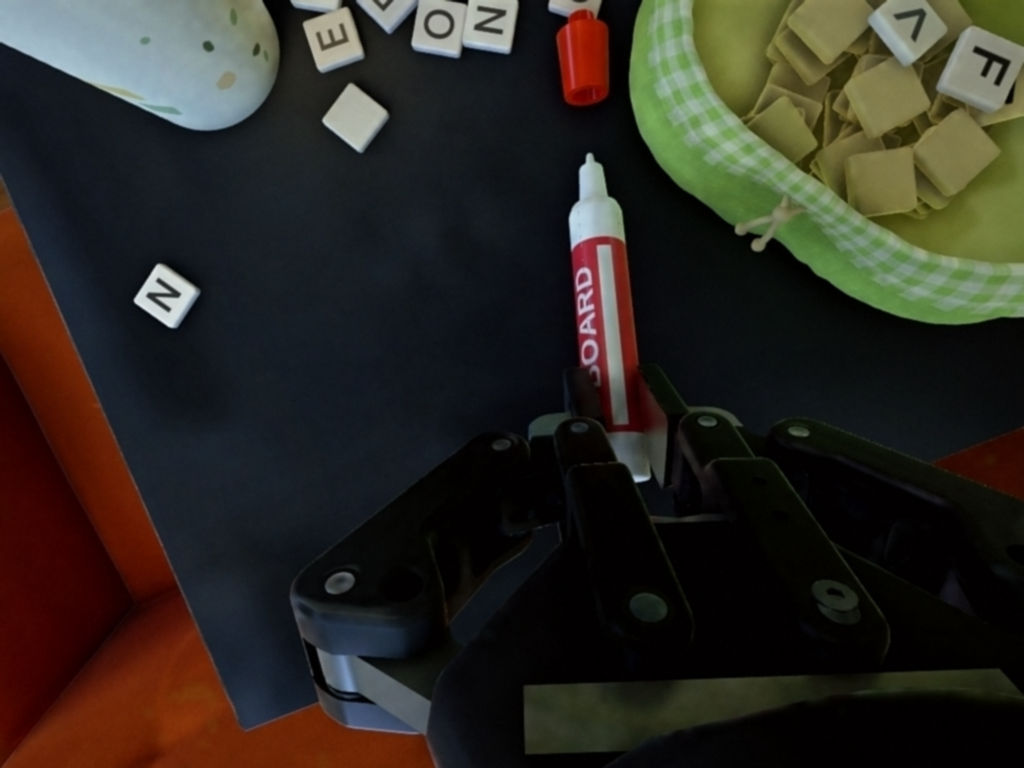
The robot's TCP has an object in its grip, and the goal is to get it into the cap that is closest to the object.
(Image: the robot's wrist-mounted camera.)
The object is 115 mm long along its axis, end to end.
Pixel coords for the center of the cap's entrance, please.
(586, 95)

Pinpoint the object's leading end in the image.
(589, 154)

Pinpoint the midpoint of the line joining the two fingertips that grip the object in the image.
(610, 394)

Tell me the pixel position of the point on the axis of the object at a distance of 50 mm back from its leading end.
(601, 282)

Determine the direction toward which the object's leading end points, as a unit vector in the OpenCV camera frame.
[-0.04, -0.96, 0.28]

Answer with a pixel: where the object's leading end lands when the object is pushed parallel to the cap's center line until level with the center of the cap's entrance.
(584, 84)

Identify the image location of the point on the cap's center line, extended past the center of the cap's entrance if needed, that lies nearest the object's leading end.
(591, 162)

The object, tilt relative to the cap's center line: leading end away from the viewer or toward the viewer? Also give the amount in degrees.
Away, 19 deg

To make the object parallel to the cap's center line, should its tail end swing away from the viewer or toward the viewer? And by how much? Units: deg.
Away, 19 deg

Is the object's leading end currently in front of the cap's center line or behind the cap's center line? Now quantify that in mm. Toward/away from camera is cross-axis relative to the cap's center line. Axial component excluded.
In front, 9 mm

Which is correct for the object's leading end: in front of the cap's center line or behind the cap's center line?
In front

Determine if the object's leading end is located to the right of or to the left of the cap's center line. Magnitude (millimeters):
0 mm

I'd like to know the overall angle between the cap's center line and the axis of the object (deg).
19 deg
